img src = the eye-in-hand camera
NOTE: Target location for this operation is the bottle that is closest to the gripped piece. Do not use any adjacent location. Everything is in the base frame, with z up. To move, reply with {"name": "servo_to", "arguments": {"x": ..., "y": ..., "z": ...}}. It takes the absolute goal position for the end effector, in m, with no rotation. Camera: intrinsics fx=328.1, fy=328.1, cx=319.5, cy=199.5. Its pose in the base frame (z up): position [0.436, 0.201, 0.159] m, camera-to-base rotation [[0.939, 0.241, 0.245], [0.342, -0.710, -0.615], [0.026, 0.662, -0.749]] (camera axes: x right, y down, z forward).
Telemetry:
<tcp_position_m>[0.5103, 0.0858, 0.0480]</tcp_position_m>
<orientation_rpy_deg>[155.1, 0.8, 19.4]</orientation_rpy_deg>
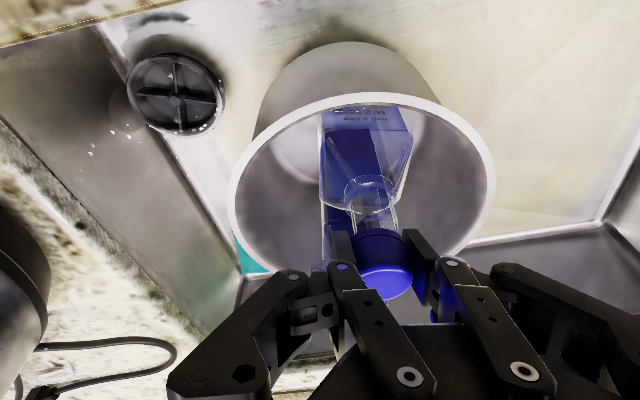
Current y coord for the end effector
0.0858 m
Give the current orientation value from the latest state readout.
[155.1, 0.8, 19.4]
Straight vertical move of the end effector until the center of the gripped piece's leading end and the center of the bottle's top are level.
{"name": "servo_to", "arguments": {"x": 0.5103, "y": 0.0858, "z": 0.0333}}
